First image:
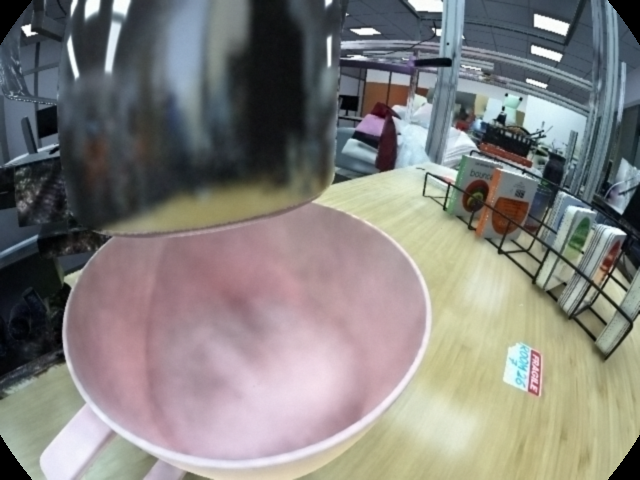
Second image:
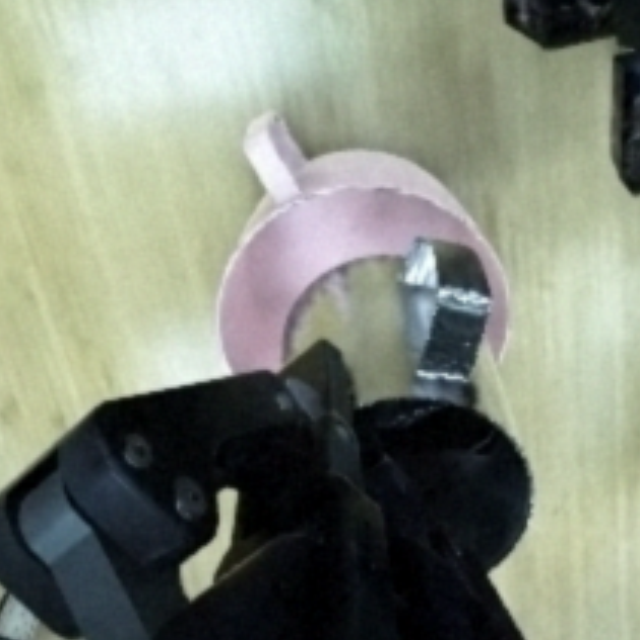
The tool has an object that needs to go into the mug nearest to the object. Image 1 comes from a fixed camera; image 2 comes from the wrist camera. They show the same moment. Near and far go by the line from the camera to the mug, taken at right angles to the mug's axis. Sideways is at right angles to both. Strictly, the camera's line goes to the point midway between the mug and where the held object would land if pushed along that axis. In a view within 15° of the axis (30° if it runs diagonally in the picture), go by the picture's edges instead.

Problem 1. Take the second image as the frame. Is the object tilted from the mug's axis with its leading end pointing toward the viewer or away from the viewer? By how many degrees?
0°
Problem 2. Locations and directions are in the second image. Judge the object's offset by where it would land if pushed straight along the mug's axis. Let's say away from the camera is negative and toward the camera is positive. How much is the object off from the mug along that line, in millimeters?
+7.1 mm
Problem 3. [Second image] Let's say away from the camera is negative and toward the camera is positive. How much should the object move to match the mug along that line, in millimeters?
-7.1 mm
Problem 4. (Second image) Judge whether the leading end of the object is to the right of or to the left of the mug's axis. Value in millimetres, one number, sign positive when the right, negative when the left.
6.6
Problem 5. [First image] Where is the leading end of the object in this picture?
(200, 175)
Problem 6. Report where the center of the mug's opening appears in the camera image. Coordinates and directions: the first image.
(238, 262)
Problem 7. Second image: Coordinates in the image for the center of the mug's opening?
(363, 325)
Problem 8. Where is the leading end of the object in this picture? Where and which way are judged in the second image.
(382, 344)
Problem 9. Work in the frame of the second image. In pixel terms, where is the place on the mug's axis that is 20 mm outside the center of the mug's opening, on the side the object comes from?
(365, 350)
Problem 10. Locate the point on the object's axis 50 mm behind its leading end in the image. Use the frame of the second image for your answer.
(394, 425)
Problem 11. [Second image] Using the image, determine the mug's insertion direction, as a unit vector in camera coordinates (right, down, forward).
[-0.01, -0.35, 0.94]
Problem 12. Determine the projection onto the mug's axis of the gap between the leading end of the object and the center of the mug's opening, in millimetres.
29.2 mm
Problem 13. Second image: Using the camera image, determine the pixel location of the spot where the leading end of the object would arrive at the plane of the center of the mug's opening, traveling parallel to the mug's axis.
(376, 309)
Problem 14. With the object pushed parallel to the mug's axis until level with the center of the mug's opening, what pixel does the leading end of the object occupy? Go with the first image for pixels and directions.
(210, 260)
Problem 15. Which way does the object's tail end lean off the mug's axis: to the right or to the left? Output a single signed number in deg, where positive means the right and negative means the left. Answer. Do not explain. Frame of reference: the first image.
0
